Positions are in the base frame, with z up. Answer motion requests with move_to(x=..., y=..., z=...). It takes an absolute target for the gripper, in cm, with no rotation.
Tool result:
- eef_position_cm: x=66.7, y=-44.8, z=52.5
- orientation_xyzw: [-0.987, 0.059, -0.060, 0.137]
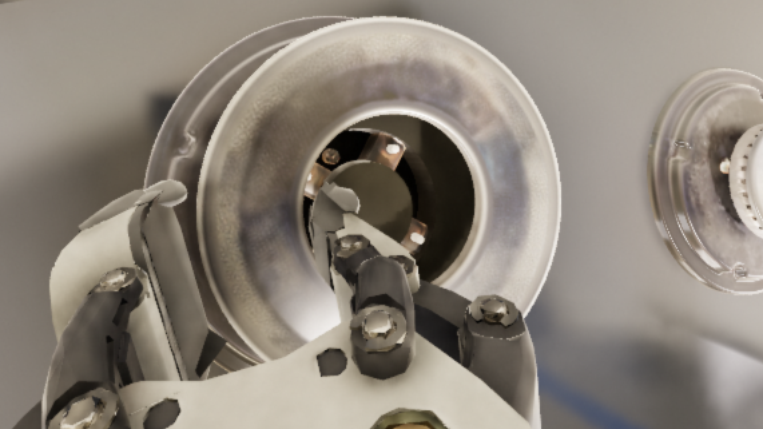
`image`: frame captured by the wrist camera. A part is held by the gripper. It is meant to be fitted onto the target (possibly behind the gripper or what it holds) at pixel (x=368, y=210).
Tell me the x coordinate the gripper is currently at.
66.7

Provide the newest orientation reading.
[-0.987, 0.059, -0.060, 0.137]
